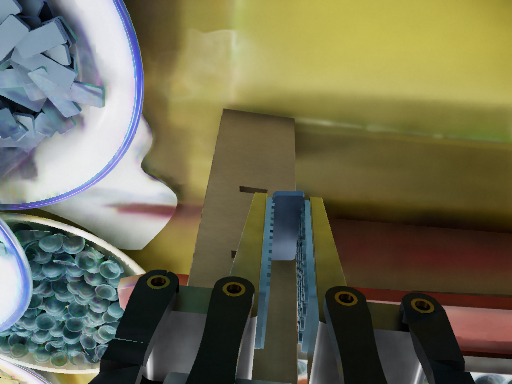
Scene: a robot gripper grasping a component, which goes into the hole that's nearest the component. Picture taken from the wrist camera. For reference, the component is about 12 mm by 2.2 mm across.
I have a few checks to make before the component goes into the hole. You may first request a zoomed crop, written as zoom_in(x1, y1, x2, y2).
zoom_in(200, 150, 370, 320)
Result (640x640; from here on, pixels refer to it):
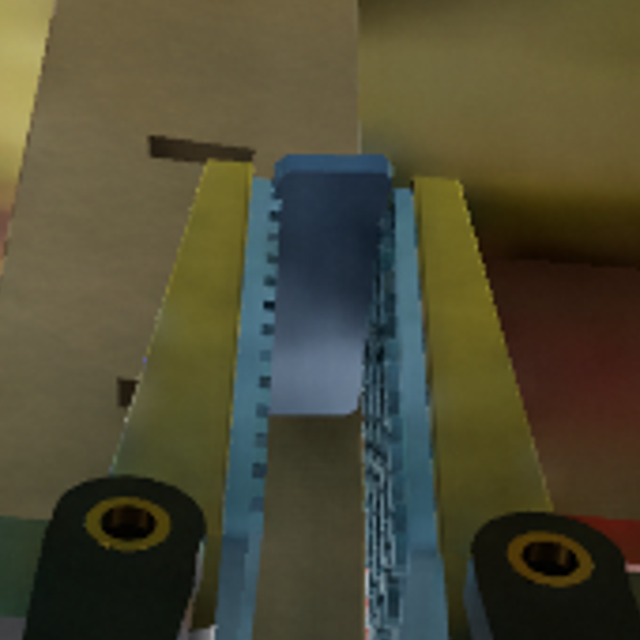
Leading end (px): (304, 410)
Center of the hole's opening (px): (178, 400)
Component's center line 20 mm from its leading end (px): (322, 271)
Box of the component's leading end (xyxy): [250, 403, 357, 417]
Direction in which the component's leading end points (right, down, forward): [-0.06, 0.80, 0.60]
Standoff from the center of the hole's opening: 8 mm
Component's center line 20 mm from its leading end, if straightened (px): (335, 275)
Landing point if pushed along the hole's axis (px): (293, 458)
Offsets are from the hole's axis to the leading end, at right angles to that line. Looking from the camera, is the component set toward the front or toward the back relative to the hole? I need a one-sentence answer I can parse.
It is set toward the front.
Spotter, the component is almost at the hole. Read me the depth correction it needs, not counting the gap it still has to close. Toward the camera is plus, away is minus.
-5 mm
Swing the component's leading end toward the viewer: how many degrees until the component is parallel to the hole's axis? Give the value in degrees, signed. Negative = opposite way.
-1
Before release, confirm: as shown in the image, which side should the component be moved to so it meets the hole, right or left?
Left
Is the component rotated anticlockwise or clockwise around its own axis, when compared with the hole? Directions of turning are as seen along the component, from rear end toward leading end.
Anticlockwise
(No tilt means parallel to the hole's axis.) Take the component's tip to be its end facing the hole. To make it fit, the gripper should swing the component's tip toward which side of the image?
Left
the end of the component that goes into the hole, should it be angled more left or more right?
left
